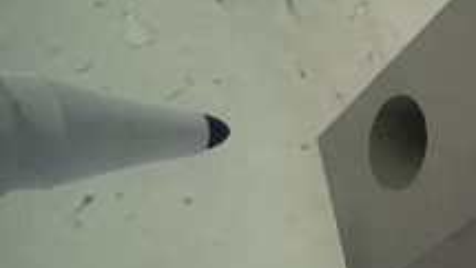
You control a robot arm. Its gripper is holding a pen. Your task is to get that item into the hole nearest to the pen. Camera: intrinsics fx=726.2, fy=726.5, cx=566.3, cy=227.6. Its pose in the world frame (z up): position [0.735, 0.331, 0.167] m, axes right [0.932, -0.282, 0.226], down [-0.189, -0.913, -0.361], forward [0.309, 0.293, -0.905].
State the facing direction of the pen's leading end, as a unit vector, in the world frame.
[0.72, 0.24, -0.65]
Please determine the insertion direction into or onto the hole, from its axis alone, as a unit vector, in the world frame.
[0.84, 0.00, -0.55]
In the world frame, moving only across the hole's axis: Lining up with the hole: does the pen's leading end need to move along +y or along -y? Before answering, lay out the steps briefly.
Move down in the image ≈ -1.7 mm, along [-0.30, -0.84, -0.46]
Move farther from the camera ≈ 2.0 mm, along [-0.46, 0.54, -0.70]
y: -1.7 × -0.84 + 2.0 × 0.54 = 2.5 mm
So: +y
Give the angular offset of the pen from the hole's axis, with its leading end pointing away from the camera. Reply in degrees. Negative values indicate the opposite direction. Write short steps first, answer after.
If it were straight, the pen would be seen about 67° from end-on
It's seen about 52° from end-on
Its rear end leans 67 - 52 = 15° closer to the camera, so its leading end points farther from the camera
So: 15
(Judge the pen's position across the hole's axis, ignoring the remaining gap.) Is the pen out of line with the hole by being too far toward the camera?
Yes
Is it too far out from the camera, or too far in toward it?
Too far in toward the camera, 2.0 mm.
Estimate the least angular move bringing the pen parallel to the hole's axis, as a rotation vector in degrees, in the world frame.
[-8, -8, -12]
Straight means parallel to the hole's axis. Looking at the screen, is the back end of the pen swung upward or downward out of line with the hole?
downward
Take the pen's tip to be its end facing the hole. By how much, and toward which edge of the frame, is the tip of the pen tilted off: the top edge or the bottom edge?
7° toward the top edge
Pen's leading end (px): (229, 131)
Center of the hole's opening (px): (396, 143)
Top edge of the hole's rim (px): (402, 94)
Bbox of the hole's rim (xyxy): [368, 95, 427, 192]
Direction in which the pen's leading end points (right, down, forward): [0.46, -0.12, 0.88]
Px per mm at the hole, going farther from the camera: 3.8
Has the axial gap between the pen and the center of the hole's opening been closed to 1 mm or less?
No
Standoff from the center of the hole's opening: 26.7 mm
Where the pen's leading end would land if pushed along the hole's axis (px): (402, 155)
